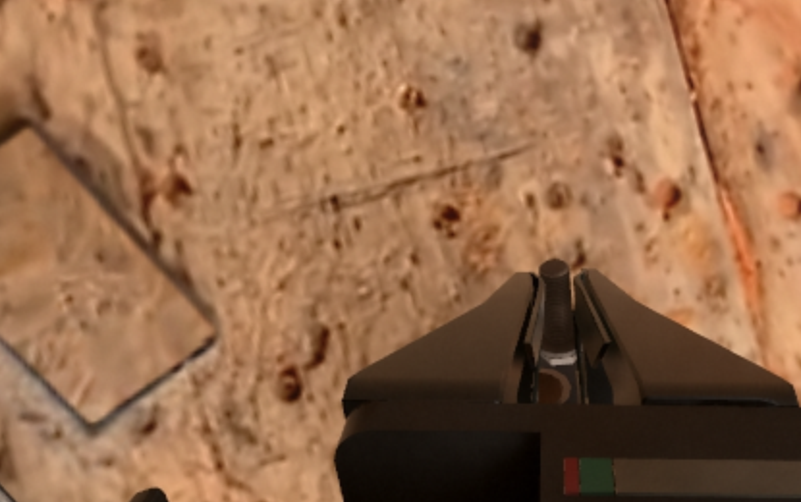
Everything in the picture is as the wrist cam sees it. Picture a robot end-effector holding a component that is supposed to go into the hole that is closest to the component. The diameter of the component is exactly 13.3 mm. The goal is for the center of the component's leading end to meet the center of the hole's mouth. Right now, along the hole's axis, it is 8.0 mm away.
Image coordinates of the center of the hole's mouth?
(530,392)
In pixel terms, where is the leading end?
(561,353)
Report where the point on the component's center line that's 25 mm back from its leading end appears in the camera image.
(554,271)
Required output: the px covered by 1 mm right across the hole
4.0
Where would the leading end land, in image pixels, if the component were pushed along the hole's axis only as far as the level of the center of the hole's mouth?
(565,379)
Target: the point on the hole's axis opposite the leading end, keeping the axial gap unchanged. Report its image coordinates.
(525,366)
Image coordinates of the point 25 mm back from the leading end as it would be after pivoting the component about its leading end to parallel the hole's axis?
(547,264)
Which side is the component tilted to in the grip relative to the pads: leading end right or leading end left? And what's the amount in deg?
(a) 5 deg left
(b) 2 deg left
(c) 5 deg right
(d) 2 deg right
c
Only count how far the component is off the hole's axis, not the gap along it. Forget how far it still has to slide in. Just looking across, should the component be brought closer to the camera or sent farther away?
closer
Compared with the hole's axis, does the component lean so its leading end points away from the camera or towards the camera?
Away
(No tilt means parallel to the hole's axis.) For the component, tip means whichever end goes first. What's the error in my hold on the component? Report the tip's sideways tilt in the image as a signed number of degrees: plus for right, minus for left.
-3°
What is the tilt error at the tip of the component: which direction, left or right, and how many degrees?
Left, 3°
